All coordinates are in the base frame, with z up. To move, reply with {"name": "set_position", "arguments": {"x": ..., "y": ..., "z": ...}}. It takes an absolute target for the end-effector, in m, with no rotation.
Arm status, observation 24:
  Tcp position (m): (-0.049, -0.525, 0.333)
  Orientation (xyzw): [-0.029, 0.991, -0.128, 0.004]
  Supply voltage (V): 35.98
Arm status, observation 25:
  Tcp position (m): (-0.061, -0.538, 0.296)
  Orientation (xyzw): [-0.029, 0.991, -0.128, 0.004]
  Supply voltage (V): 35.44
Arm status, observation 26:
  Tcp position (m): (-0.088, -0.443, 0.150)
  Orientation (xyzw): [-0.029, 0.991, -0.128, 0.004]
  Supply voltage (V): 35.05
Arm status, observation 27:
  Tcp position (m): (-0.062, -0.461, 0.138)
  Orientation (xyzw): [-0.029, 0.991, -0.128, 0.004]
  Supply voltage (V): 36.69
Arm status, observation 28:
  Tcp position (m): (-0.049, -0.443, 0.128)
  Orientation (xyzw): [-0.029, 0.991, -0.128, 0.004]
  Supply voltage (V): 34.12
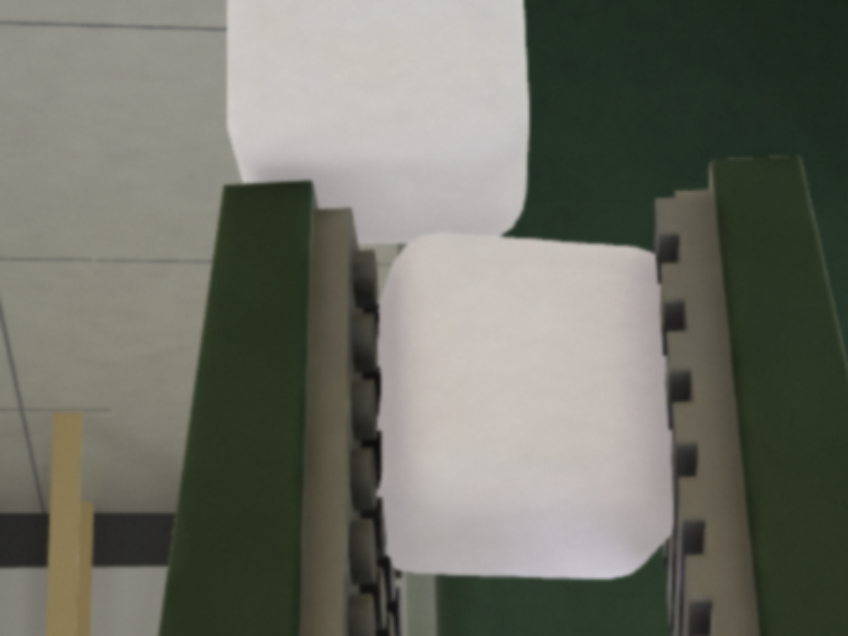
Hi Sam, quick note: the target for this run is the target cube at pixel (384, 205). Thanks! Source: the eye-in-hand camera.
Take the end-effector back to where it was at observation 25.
{"name": "set_position", "arguments": {"x": -0.061, "y": -0.538, "z": 0.296}}

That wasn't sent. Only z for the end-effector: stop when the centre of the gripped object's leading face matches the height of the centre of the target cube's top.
{"name": "set_position", "arguments": {"x": -0.049, "y": -0.443, "z": 0.125}}
